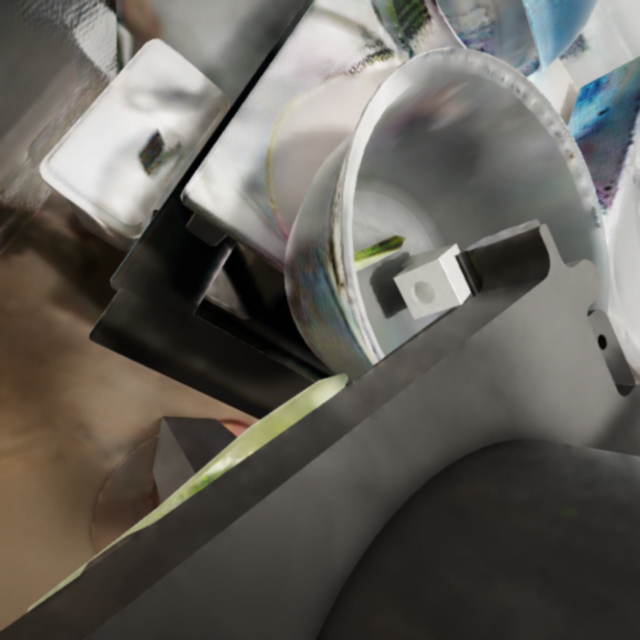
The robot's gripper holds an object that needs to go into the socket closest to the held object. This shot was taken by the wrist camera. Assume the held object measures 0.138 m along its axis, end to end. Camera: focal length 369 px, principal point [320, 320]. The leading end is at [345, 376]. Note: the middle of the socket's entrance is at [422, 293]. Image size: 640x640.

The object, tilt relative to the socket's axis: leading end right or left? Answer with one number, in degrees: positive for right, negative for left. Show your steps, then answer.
Leading end at [345, 376]
30 mm back along its center line: [306, 410]
If it were straight, that would be at [309, 411]
The difference has a component of 4.0 px left
At about 2.04 px/mm, that's 4.0 / 2.04 = 2.0 mm
Its rear end leans asin(2.0 / 30) = 4° that way, so its leading end points right
=> 4
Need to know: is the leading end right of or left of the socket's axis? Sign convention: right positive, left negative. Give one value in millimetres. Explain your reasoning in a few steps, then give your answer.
Leading end at [345, 376], socket at [422, 293]
Gap along the axis ≈ 117.8 mm
Pushed straight in, it lands at [428, 294]
Its miss has a component of 5.8 px right
Scale that way ≈ 1.36 px/mm
Offset = 5.8 / 1.36 = 4.3 mm
=> 4.3
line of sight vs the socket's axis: 29°
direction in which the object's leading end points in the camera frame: [0.62, -0.40, 0.68]
